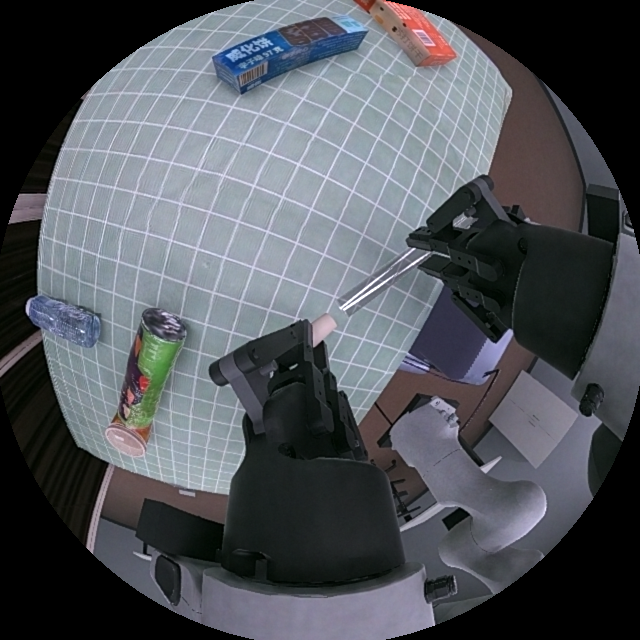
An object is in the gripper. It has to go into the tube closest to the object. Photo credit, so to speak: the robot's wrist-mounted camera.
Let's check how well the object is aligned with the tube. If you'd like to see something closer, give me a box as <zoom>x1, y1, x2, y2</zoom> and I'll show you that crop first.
<zoom>270, 270, 370, 370</zoom>
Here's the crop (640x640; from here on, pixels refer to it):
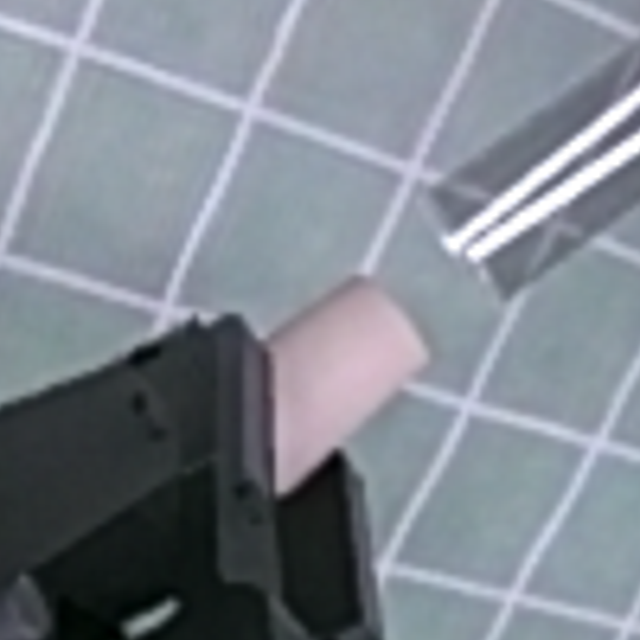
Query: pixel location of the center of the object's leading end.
[395, 315]
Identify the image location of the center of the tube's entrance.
[456, 253]
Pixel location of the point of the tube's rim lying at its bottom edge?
[493, 304]
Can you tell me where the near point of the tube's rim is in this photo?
[461, 249]
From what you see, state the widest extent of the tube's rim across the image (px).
124 px
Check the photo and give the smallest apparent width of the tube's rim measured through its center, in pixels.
11 px
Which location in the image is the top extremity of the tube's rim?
[419, 202]
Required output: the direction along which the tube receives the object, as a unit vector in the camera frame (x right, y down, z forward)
[0.81, -0.59, -0.02]
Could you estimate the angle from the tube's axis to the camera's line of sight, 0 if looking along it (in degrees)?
85°
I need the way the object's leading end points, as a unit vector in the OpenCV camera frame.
[0.78, -0.62, 0.10]
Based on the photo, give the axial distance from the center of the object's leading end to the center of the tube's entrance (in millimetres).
11.7 mm
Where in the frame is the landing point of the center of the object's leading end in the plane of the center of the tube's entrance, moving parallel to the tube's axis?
[465, 264]
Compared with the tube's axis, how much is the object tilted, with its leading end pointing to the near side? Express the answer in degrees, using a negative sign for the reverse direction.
-7
